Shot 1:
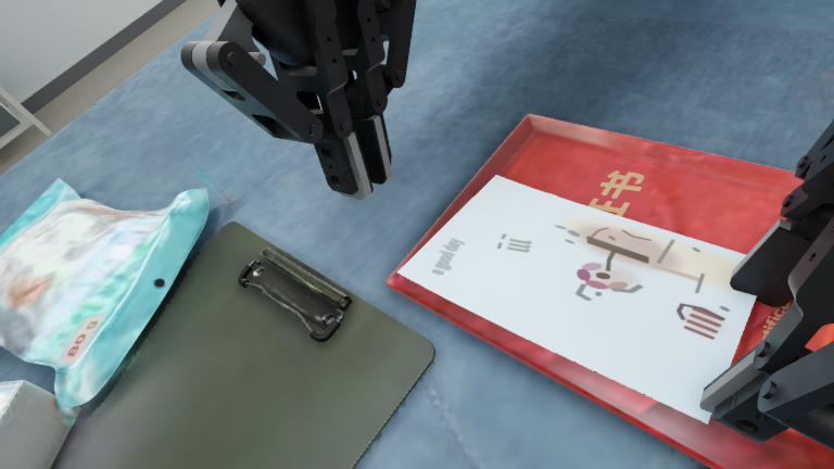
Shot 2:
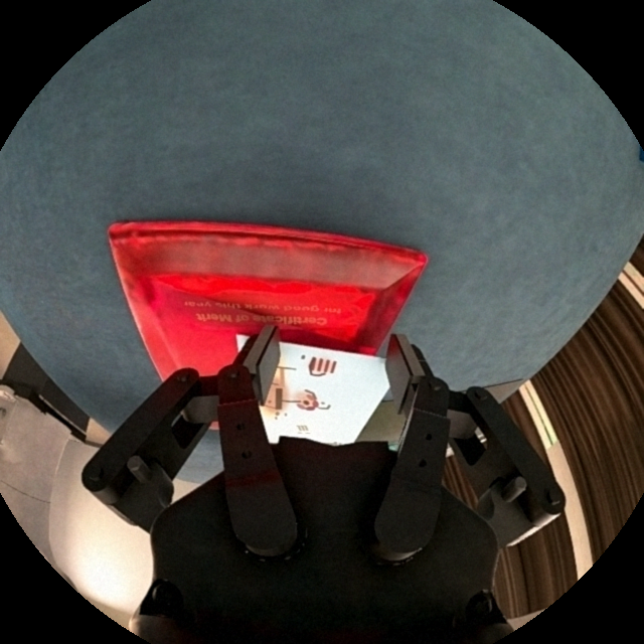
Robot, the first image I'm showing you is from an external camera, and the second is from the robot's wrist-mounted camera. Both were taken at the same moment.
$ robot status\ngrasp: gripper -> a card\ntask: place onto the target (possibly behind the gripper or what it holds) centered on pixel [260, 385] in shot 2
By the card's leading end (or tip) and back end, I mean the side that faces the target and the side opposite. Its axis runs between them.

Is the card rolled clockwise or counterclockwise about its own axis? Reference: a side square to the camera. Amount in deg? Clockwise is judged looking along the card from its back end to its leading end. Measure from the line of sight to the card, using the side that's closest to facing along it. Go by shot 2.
3 degrees clockwise
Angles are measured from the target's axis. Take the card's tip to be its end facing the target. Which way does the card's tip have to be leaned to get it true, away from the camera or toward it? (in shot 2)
Toward
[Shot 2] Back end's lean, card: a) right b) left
b
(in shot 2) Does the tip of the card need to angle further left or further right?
Further left
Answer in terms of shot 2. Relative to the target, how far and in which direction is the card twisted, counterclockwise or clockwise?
It's twisted 4° counterclockwise.
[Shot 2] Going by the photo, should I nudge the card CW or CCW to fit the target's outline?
Nudge it 4° CW.
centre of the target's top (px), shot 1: (631, 245)
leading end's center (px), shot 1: (610, 284)
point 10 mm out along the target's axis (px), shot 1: (630, 233)
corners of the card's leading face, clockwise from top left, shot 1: (550, 196), (770, 262), (706, 426), (456, 306)
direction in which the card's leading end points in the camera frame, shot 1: [0.16, 0.74, 0.65]
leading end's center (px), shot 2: (311, 399)
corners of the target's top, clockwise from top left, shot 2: (136, 267), (397, 285), (318, 428), (200, 427)
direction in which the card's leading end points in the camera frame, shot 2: [0.07, -0.66, 0.75]
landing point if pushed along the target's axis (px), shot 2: (308, 380)
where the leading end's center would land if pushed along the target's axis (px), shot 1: (611, 301)
